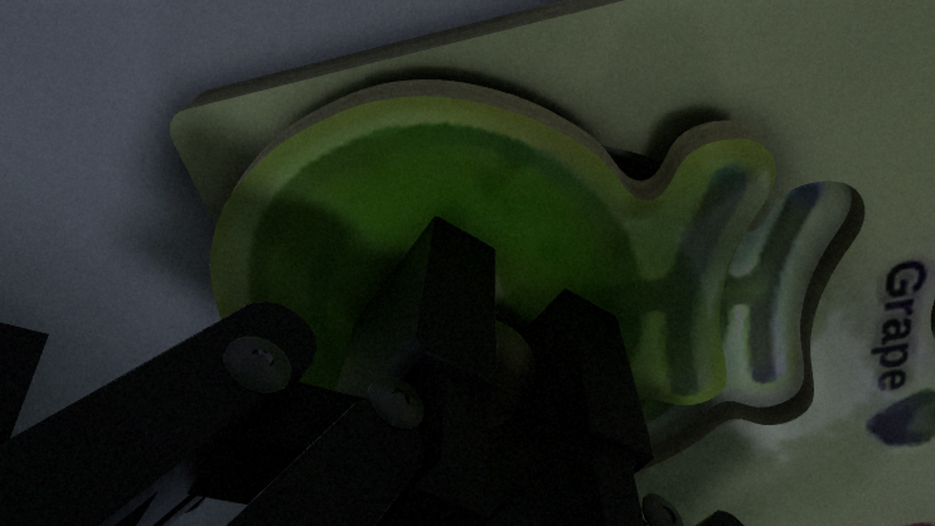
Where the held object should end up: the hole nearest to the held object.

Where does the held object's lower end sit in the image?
(495, 288)

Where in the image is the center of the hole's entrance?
(612, 333)

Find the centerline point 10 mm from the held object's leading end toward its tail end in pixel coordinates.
(496, 349)

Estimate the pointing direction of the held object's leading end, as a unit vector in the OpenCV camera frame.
[0.02, -0.61, 0.79]

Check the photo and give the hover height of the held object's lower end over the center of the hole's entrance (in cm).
0.6

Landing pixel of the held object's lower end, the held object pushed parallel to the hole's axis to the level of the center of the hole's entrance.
(496, 262)

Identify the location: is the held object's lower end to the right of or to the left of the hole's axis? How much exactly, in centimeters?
1.4 cm left

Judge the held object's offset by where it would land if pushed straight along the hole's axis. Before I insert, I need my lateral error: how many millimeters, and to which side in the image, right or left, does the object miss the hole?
14 mm, left

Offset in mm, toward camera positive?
13 mm

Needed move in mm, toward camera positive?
-13 mm

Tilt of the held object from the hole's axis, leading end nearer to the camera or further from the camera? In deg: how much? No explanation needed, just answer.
6° nearer

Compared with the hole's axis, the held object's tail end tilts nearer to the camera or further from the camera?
Further

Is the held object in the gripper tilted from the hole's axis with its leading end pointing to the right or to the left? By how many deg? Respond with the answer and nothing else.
0°
